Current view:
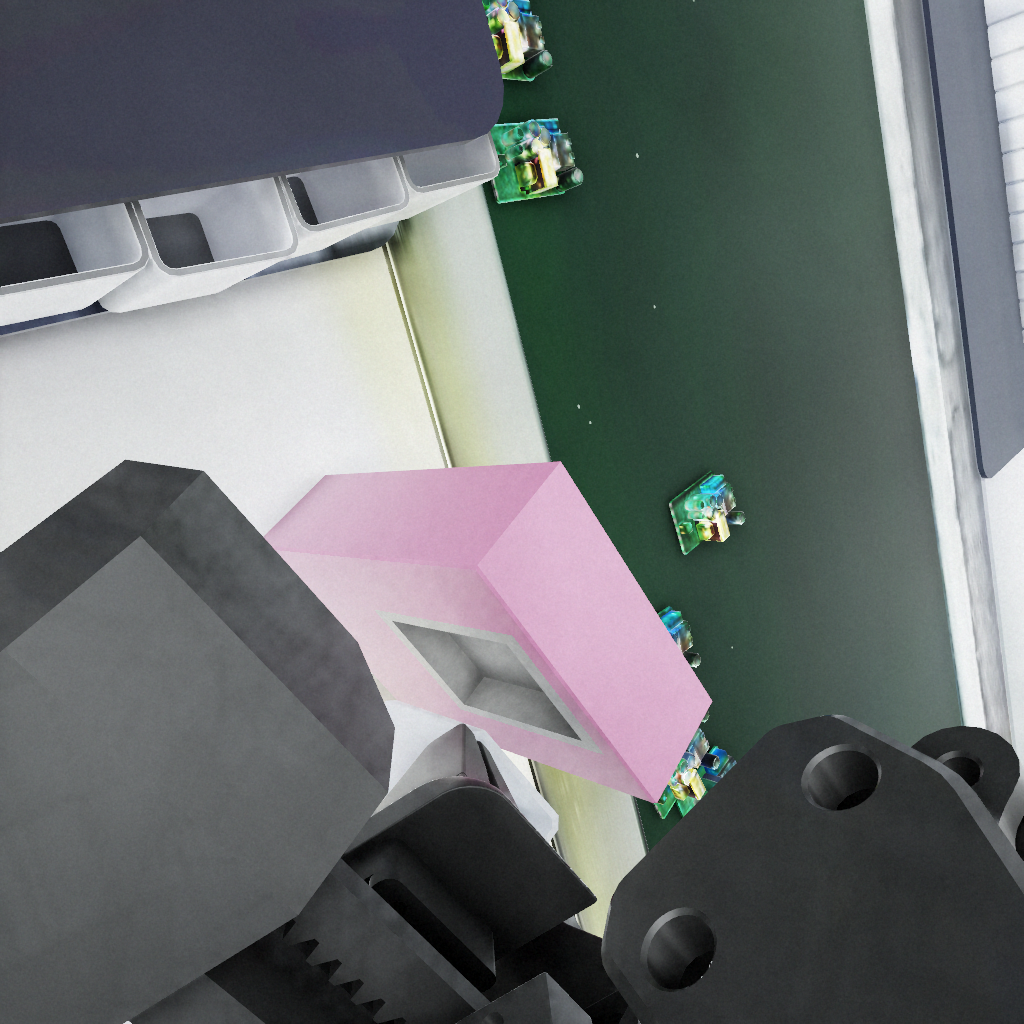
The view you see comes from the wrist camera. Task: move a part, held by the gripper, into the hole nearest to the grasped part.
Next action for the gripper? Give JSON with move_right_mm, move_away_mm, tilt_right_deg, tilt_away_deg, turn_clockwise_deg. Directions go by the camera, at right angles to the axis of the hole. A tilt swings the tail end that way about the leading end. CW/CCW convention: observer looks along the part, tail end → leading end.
{"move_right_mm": -9.3, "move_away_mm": -10.6, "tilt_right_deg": 4, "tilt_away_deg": -2, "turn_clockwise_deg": 7}
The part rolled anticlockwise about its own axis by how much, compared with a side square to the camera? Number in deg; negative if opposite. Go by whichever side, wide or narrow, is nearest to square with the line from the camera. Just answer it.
-31
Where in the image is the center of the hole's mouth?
[482, 678]
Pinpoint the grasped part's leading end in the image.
[472, 753]
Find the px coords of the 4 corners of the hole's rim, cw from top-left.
[391, 620], [506, 643], [582, 741], [464, 704]
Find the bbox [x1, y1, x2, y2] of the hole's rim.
[391, 620, 582, 741]
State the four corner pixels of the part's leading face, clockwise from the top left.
[393, 696], [481, 726], [561, 819], [465, 775]
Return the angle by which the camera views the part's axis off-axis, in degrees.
78°
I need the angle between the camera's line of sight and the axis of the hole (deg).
72°
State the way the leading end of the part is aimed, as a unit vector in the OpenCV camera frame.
[0.61, -0.65, 0.45]
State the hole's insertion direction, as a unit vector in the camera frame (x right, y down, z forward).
[0.55, -0.68, 0.48]
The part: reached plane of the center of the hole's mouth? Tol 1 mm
No
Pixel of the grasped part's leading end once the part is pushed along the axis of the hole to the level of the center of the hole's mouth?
[503, 708]
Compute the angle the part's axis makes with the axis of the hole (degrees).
4°
